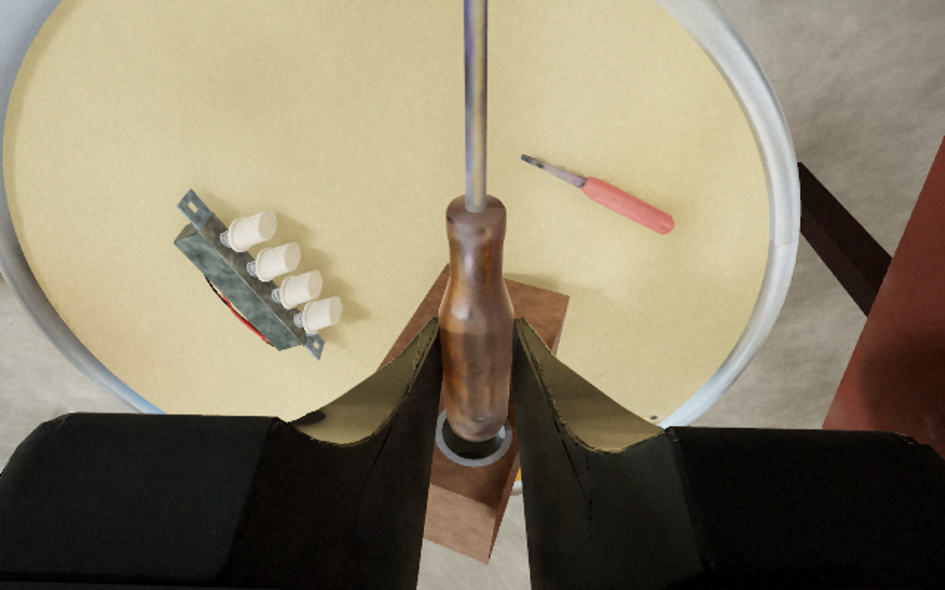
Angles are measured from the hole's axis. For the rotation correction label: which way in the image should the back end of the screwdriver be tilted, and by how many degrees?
Right, 3°
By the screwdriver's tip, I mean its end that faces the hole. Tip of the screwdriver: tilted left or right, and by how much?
Right by 3°
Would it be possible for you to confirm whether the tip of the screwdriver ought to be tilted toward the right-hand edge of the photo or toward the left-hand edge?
It ought to be tilted toward the left-hand edge.
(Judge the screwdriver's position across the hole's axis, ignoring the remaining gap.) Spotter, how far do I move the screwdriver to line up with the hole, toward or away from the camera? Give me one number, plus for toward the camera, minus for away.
+2.2 mm
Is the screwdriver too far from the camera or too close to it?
Too far from the camera, by 2.2 mm.
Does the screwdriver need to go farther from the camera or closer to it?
Closer to the camera, by 2.2 mm.
